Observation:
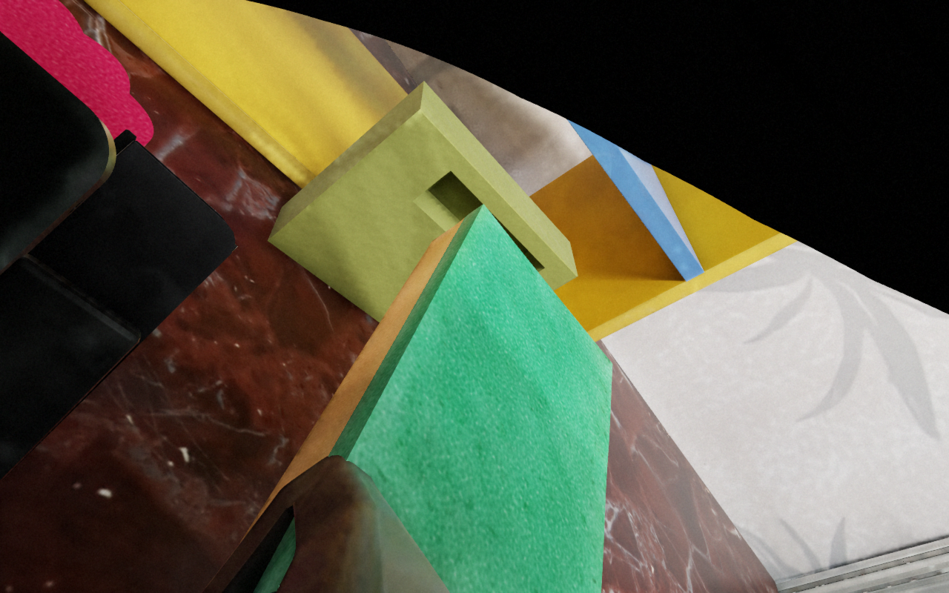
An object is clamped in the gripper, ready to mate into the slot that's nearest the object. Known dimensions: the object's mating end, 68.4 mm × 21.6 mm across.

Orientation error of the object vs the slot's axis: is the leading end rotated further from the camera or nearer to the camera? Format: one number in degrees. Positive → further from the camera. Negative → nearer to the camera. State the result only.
9
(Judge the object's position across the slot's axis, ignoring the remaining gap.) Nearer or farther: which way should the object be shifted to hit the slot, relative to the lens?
Farther
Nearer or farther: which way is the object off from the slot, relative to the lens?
Nearer
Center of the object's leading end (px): (525, 302)
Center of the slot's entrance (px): (482, 235)
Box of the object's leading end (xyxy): [432, 203, 613, 386]
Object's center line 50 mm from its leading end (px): (492, 415)
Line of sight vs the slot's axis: 36°
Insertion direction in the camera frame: [-0.02, -0.67, 0.74]
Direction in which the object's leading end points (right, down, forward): [0.23, -0.55, 0.80]
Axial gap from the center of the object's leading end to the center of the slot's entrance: 79.6 mm
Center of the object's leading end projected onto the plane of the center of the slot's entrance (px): (509, 174)
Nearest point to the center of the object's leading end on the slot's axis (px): (488, 368)
